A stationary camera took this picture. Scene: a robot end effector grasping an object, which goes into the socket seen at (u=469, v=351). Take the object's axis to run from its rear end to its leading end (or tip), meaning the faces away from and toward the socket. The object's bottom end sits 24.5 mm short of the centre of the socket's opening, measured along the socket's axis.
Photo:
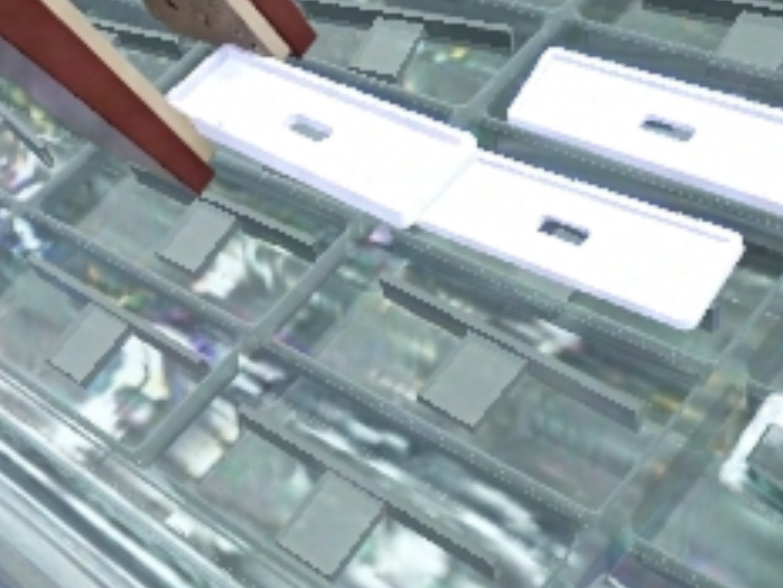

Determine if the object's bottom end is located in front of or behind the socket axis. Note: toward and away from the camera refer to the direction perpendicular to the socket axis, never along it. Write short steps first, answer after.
Leading end at (310, 136), socket at (469, 351)
Gap along the axis ≈ 24.5 mm
Pushed straight in, it lands at (330, 275)
Its miss has a component of 84.5 px away from the viewer
Scale that way ≈ 6.45 px/mm
Offset = 84.5 / 6.45 = 13.1 mm
Answer: behind
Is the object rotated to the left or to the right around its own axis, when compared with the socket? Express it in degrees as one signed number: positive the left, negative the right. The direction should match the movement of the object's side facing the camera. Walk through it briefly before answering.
Across its leading end, its midline runs from (273, 170) to (345, 103)
Matched to the socket, that would run from (277, 172) to (341, 102)
So it's rolled about 5° to the left
Answer: 5
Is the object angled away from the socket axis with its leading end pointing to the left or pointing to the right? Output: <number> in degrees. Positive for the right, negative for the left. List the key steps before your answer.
Leading end at (310, 136)
10 mm back along its center line: (290, 72)
If it were straight, that would be at (300, 69)
The difference has a component of 9.8 px to the left
At about 9.71 px/mm, that's 9.8 / 9.71 = 1.0 mm
Its rear end leans asin(1.0 / 10) = 6° that way, so its leading end points to the right
Answer: 6
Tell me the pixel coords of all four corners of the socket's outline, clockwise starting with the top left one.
(370, 226), (706, 372), (598, 513), (268, 334)
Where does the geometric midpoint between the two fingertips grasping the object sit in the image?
(194, 89)
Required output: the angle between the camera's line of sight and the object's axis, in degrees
47
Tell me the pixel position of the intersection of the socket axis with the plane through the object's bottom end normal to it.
(466, 208)
